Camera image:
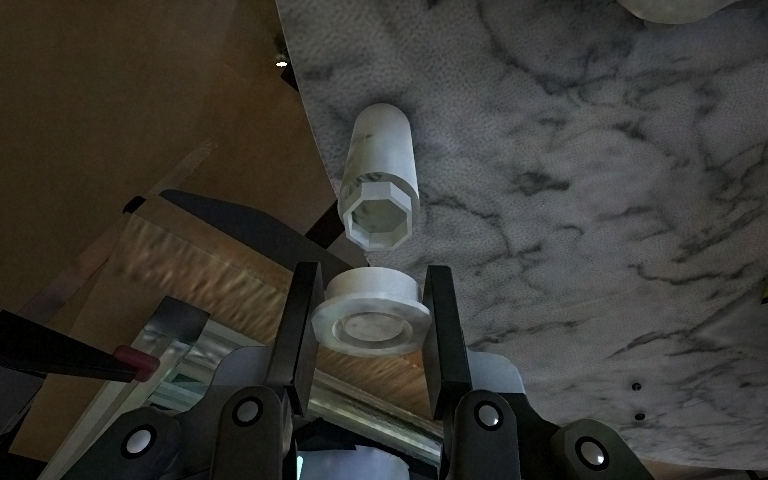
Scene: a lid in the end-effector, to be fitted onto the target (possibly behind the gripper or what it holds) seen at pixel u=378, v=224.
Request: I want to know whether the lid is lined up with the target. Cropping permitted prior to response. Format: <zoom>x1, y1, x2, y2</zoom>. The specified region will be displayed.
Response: <zoom>200, 140, 420, 360</zoom>
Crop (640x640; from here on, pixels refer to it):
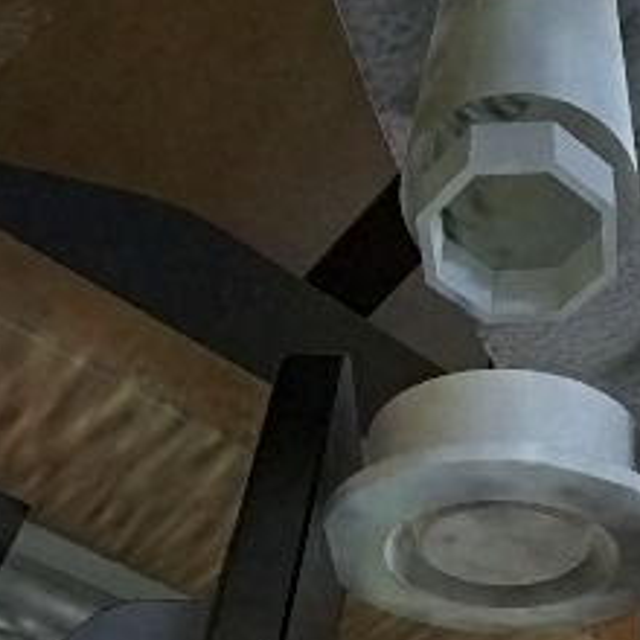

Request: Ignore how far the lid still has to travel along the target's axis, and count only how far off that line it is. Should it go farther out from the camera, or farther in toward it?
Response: Farther in toward the camera, 12.3 mm.

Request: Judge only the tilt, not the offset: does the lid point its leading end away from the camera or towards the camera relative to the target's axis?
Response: Towards

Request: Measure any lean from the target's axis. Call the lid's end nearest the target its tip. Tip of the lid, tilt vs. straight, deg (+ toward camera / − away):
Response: 11°
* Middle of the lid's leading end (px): [506, 449]
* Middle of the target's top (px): [518, 246]
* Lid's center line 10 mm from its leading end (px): [503, 538]
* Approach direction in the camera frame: [0.01, -0.61, 0.79]
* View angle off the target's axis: 36°
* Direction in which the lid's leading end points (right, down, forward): [0.01, -0.76, 0.65]
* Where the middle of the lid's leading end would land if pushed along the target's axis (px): [511, 332]
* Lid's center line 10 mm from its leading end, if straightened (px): [502, 526]
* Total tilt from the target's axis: 11°
